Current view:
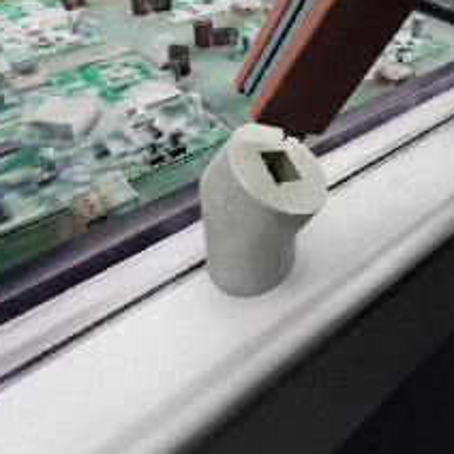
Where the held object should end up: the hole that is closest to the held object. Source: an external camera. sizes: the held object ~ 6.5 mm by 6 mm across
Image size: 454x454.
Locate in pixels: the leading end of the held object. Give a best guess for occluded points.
(288, 134)
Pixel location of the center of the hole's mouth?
(280, 166)
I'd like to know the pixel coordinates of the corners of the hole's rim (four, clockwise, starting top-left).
(258, 151), (284, 149), (302, 179), (276, 183)
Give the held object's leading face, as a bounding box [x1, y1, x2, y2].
[277, 125, 300, 144]
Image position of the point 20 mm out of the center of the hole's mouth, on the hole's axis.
(323, 115)
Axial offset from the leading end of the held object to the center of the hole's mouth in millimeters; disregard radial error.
6.2 mm
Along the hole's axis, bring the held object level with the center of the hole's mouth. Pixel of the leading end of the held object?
(276, 149)
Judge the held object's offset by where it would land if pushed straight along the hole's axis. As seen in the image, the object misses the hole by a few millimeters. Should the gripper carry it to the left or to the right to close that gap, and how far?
To the right, 3.6 mm
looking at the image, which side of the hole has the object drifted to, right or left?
left
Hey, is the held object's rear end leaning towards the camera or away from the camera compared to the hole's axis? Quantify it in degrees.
Away, 3 degrees
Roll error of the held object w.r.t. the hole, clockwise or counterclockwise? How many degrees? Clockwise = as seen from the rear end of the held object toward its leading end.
Unclear from this view: probably between 51 degrees clockwise and 17 degrees clockwise. A closer look or another angle would help.
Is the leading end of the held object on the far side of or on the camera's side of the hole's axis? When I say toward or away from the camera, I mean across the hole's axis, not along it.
Far side
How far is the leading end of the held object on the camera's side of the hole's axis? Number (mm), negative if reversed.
-4.3
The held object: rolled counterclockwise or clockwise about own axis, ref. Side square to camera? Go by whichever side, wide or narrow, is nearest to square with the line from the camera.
Counterclockwise
